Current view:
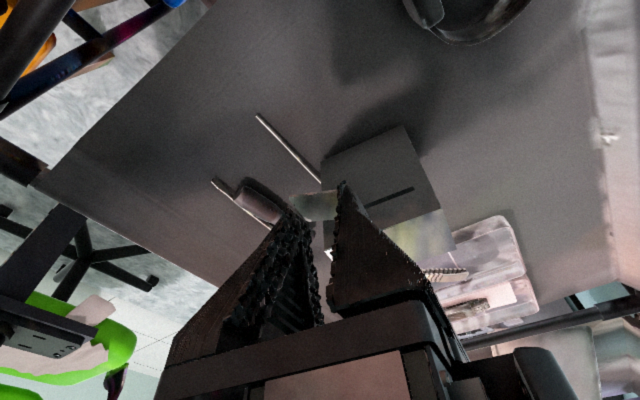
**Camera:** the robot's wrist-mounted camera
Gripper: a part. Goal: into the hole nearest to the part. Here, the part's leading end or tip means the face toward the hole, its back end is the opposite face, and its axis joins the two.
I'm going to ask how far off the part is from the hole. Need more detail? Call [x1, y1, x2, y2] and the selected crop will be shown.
[250, 130, 460, 340]
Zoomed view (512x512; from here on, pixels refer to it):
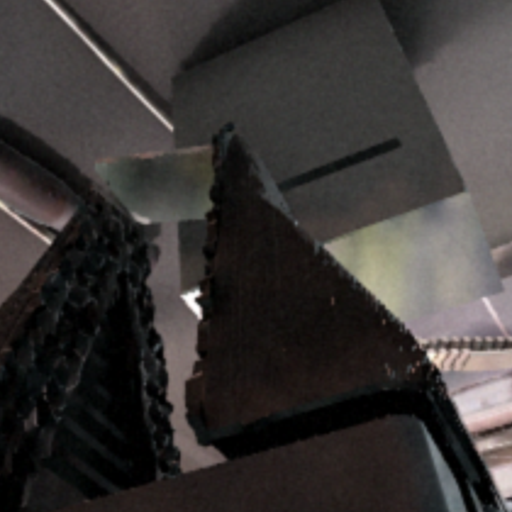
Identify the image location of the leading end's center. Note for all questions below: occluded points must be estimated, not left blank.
(199, 217)
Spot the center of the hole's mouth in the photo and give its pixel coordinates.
(332, 167)
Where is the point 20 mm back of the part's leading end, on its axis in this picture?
(152, 153)
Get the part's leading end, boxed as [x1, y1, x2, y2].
[139, 208, 266, 225]
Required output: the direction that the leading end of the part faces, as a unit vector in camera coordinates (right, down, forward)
[0.47, 0.64, 0.61]
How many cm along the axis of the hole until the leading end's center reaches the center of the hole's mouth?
1.9 cm
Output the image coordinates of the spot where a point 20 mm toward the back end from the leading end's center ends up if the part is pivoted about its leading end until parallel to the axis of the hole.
(152, 152)
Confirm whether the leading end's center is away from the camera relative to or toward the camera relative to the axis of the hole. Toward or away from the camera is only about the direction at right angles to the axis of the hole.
Toward
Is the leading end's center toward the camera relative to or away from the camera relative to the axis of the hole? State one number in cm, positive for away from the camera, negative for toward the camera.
-1.3
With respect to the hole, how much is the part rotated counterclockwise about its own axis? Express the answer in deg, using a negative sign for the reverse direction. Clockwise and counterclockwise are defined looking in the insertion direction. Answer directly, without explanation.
-20
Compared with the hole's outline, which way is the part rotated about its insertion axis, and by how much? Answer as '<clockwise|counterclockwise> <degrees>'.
clockwise 20
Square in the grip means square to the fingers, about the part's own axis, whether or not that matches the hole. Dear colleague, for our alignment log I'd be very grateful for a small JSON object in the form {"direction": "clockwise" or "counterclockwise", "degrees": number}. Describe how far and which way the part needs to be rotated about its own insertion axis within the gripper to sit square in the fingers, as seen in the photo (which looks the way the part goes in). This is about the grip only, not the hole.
{"direction": "counterclockwise", "degrees": 21}
